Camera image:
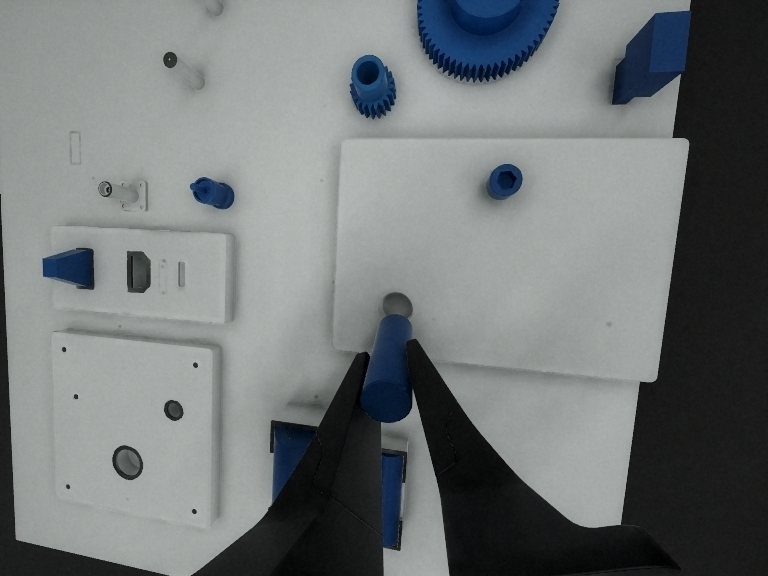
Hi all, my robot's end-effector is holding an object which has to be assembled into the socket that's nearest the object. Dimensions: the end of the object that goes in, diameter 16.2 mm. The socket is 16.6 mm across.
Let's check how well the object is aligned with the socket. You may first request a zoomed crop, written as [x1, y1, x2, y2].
[330, 230, 510, 410]
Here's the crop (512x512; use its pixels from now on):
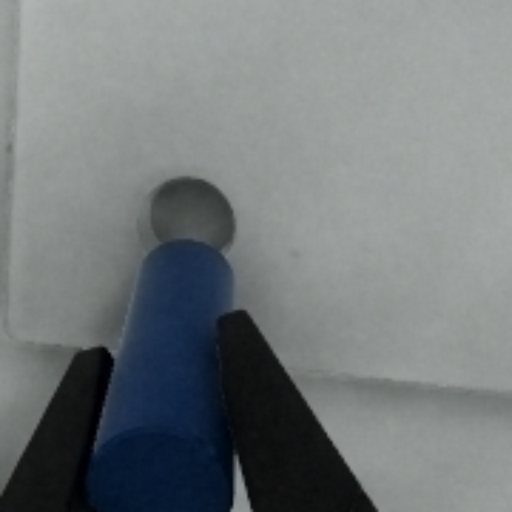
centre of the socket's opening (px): (185, 225)
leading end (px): (185, 283)
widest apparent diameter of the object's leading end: 99 px
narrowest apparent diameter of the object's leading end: 88 px
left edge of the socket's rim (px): (137, 224)
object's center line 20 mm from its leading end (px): (177, 346)
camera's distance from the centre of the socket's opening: 14.6 cm
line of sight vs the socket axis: 10 degrees

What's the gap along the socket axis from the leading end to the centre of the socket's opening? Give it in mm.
Unclear from nearly end-on: roughly 0 to 13 mm. A look from the side would settle it.
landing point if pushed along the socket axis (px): (191, 273)
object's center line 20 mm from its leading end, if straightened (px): (170, 312)

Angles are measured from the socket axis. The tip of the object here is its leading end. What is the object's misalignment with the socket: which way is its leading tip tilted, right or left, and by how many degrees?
Left, 3 degrees

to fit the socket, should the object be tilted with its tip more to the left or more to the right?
right

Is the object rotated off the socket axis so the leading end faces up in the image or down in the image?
up

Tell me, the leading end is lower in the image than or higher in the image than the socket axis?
lower
